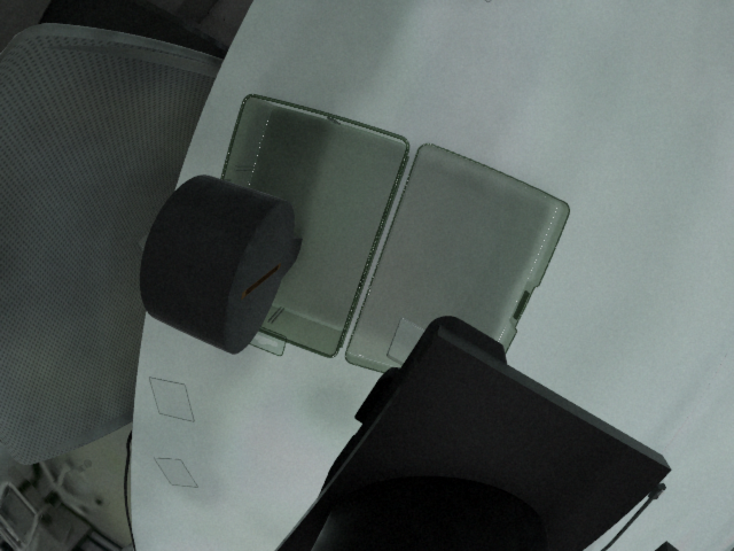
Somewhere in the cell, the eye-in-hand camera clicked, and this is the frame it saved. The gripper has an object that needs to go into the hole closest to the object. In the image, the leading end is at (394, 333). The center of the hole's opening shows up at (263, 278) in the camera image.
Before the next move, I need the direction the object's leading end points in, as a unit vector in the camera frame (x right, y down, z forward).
[-0.87, -0.49, 0.07]
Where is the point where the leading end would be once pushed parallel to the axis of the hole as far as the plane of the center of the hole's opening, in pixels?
(245, 279)
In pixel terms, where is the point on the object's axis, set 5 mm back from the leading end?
(403, 338)
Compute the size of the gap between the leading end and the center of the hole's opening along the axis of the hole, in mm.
80.5 mm
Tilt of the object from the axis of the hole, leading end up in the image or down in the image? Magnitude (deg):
Up, 10°
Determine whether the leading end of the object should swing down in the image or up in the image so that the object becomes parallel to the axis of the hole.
Down
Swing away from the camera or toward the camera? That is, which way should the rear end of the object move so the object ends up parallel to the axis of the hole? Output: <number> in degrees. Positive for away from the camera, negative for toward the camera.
3
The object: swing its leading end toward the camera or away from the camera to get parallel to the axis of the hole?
Toward
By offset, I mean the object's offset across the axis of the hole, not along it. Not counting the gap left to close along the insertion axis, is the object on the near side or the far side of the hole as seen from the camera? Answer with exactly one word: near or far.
near
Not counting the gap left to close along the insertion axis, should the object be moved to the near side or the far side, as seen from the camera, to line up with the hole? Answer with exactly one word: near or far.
far
